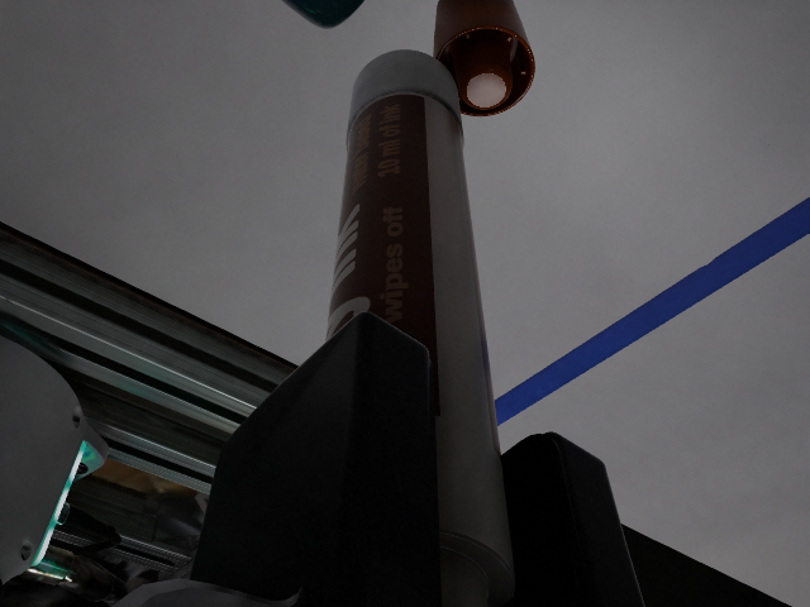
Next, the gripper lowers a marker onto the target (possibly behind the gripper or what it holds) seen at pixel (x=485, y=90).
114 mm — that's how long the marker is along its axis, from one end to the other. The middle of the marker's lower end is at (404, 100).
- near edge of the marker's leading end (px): (399, 48)
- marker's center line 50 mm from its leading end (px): (405, 275)
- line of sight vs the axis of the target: 32°
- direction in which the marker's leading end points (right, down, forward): [0.00, -0.61, 0.79]
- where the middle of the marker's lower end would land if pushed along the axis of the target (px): (404, 90)
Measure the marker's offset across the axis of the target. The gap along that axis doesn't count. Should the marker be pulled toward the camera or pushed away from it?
pushed
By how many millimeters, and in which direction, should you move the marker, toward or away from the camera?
1.4 mm away from the camera
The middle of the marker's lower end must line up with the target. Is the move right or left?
right
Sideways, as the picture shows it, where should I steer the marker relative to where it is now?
Further right
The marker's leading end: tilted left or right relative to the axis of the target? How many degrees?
left, 1°
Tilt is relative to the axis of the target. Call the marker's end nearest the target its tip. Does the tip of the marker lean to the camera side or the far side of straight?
It leans to the far side, by 9°.
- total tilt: 9°
